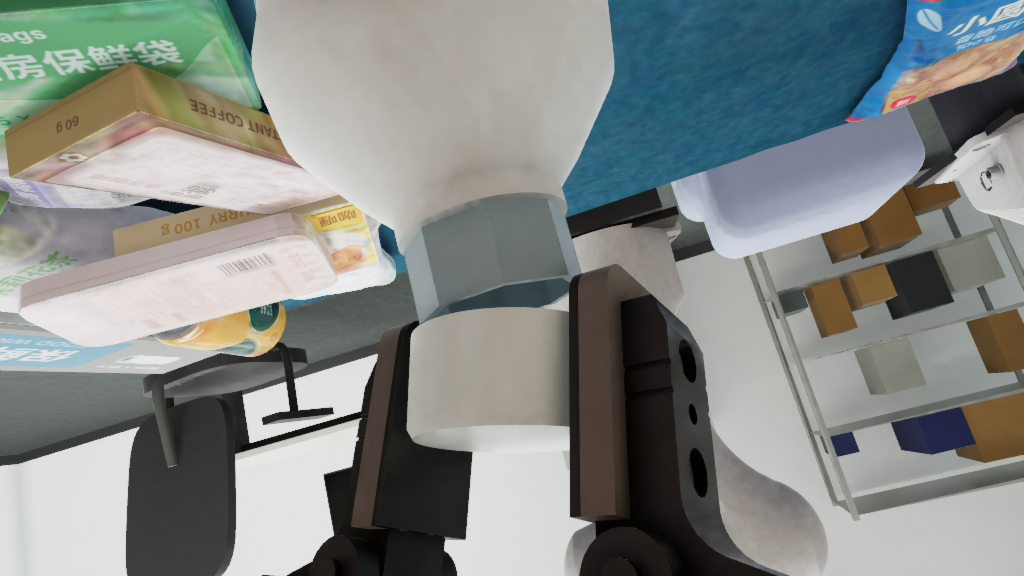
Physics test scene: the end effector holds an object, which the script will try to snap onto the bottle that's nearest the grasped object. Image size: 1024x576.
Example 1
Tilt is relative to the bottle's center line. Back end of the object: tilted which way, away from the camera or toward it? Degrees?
Toward the camera, 8.5°
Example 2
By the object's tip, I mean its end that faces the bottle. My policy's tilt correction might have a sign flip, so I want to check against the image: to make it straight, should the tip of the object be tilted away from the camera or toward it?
The tip should be tilted toward the camera.
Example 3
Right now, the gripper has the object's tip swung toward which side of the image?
Right
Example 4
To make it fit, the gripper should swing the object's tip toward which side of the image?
Left
